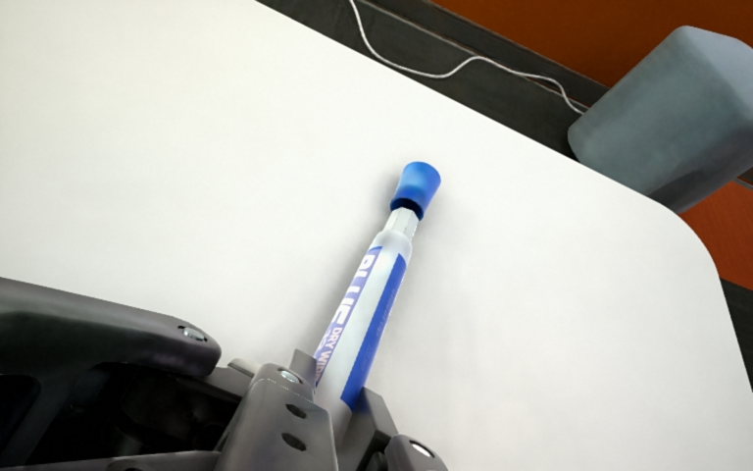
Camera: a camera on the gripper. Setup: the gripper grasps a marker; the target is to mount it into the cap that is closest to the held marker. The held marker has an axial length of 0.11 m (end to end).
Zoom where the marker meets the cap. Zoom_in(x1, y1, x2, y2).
zoom_in(350, 180, 480, 310)
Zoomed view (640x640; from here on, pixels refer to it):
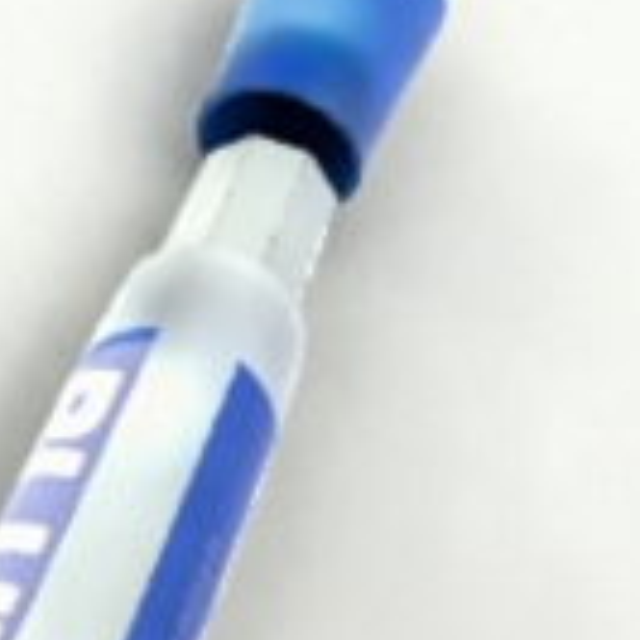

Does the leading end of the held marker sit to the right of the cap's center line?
Yes

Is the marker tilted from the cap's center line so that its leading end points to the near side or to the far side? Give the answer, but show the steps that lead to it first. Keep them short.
If it were straight, the marker would be seen about 48° from end-on
It's seen about 37° from end-on
Its back end leans 48 - 37 = 11° to the near side, so its leading end points to the far side
So: Far side

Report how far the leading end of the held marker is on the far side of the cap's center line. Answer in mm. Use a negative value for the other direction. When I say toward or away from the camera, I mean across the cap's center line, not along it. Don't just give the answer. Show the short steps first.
Leading end at x=266, y=197, cap at x=278, y=150
Gap along the axis ≈ 3.9 mm
Pushed straight in, it lands at x=279, y=168
Its miss has a component of 15.3 px to the far side
Scale that way ≈ 7.56 px/mm
Offset = 15.3 / 7.56 = 2.0 mm
So: 2.0
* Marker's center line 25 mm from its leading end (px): x=191, y=368
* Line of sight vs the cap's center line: 47°
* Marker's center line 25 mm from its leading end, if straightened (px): x=173, y=403
